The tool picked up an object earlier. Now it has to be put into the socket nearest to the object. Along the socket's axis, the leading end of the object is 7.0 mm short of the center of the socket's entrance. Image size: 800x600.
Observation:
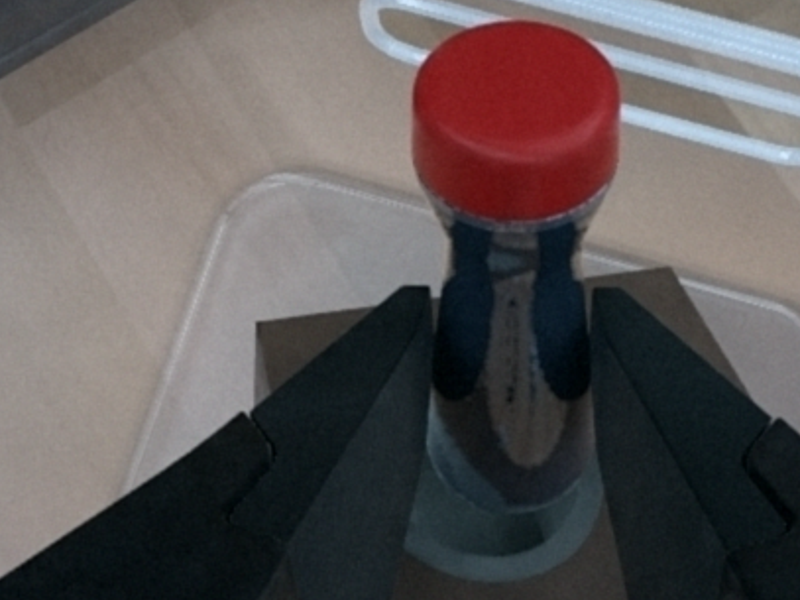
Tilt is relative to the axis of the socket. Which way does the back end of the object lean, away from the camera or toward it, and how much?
Toward the camera, 9 degrees.

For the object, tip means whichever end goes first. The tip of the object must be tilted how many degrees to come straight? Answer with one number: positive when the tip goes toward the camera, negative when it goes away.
+9°

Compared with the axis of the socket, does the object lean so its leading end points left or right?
right

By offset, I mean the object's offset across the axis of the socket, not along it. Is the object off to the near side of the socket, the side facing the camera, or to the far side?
far

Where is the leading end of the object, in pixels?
x=510, y=435

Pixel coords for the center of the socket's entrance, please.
x=483, y=464

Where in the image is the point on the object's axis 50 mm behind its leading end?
x=514, y=182

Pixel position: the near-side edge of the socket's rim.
x=455, y=550

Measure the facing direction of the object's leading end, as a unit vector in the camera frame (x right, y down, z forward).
[0.01, 0.65, 0.76]

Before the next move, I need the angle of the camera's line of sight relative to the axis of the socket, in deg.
34 degrees

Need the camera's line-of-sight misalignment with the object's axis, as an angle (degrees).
28 degrees

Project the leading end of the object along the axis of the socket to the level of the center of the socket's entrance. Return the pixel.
x=500, y=464

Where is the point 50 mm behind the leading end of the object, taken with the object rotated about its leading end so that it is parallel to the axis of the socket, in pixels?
x=605, y=147

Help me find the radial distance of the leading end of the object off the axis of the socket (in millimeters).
2.4 mm
